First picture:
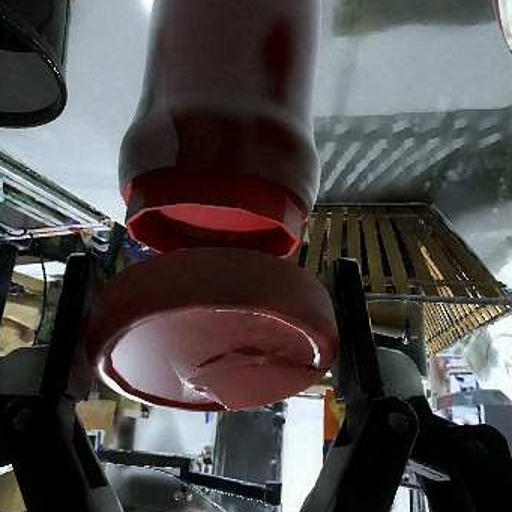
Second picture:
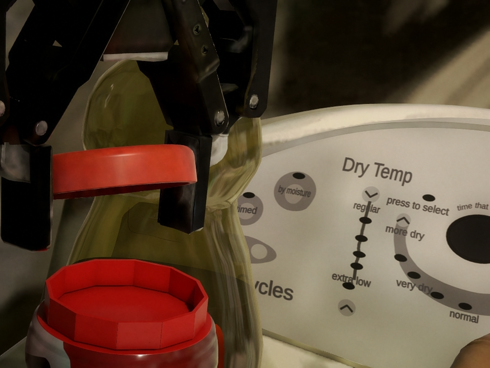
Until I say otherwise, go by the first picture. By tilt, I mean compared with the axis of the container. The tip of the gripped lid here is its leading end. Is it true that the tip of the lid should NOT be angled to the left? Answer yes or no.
yes

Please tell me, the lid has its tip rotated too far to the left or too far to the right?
Too far to the left.

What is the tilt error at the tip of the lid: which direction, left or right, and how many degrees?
Left, 5°

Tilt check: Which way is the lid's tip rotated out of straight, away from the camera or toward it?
The tip is rotated 22° away from the camera.

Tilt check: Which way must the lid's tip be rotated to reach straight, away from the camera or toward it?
The tip must be rotated 22° toward the camera.

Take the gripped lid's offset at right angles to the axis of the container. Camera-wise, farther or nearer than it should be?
Nearer

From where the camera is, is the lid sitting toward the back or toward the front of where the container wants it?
front

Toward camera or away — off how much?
18.3 mm toward the camera.

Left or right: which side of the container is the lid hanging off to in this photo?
right

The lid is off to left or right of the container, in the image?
Right
